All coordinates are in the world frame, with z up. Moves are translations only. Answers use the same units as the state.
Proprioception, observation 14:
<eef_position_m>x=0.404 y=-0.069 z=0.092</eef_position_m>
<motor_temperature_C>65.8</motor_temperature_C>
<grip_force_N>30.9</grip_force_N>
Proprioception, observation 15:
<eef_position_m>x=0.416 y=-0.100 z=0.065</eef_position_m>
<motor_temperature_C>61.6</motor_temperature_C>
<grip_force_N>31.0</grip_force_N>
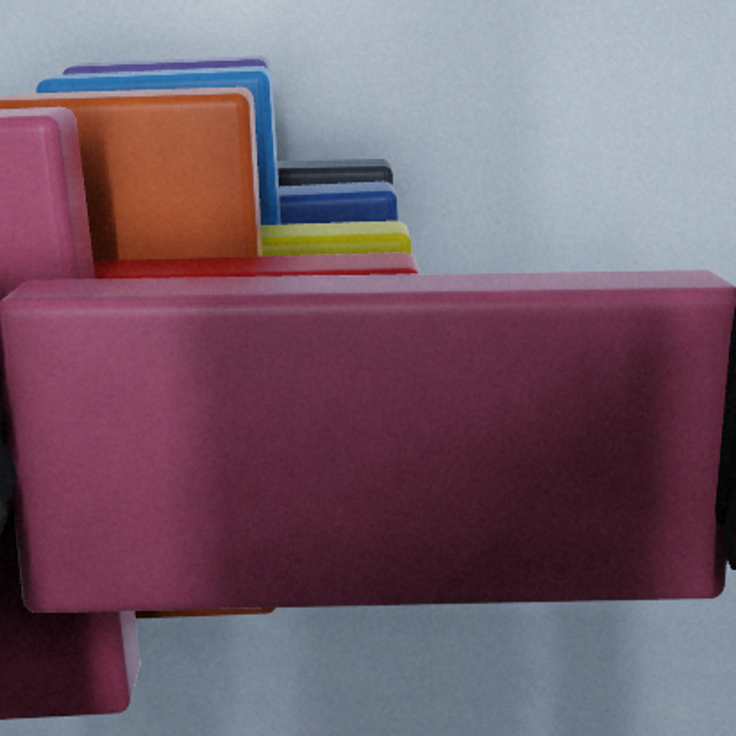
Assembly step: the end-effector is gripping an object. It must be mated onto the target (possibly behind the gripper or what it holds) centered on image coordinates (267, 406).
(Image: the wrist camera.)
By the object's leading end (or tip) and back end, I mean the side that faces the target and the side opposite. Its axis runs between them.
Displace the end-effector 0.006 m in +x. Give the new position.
x=0.422 y=-0.100 z=0.065
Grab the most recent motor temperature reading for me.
61.6 C
